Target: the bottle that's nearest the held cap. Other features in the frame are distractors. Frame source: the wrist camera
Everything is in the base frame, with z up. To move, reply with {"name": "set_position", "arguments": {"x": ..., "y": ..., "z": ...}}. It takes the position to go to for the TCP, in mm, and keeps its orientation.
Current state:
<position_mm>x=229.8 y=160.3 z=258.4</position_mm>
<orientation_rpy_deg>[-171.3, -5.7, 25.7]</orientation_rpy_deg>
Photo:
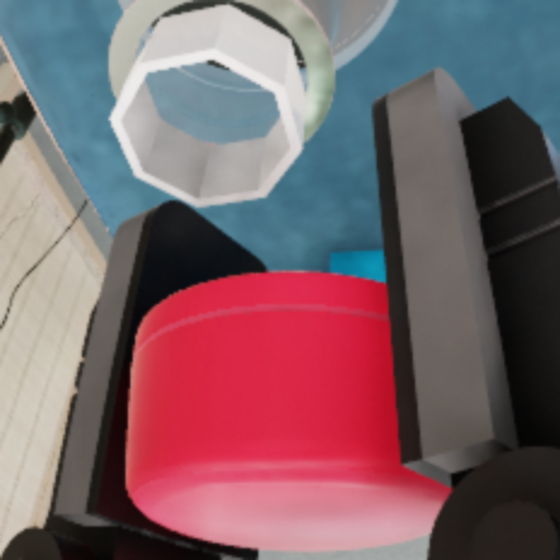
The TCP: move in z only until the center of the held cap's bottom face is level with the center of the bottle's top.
{"name": "set_position", "arguments": {"x": 229.8, "y": 160.3, "z": 224.3}}
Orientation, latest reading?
[-171.3, -5.7, 25.7]
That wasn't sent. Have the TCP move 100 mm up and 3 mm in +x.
{"name": "set_position", "arguments": {"x": 232.8, "y": 160.3, "z": 358.4}}
